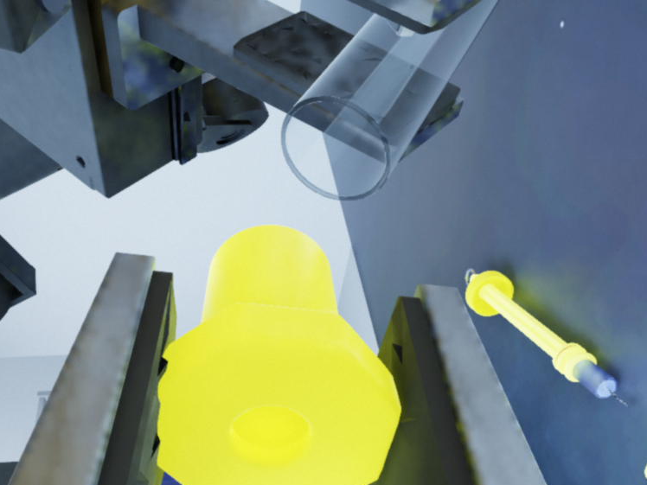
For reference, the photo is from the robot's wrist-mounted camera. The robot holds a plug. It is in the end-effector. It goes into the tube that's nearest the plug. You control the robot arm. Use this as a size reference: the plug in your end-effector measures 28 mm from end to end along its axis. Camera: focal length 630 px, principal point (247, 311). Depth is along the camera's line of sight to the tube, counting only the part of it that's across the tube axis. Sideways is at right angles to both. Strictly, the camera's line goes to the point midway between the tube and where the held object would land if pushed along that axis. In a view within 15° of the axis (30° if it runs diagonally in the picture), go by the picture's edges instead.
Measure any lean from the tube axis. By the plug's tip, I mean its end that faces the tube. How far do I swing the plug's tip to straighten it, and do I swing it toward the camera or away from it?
26°, toward the camera

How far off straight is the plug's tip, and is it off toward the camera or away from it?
26°, away from the camera

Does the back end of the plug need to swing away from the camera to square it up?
Yes

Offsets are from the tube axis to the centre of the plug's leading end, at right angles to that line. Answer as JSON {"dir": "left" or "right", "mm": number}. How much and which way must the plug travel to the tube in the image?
{"dir": "left", "mm": 3.2}

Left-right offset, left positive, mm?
-3.2 mm

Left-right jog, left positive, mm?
3.2 mm

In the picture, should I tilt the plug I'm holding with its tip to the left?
No

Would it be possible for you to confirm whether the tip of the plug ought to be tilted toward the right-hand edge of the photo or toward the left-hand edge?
It ought to be tilted toward the right-hand edge.
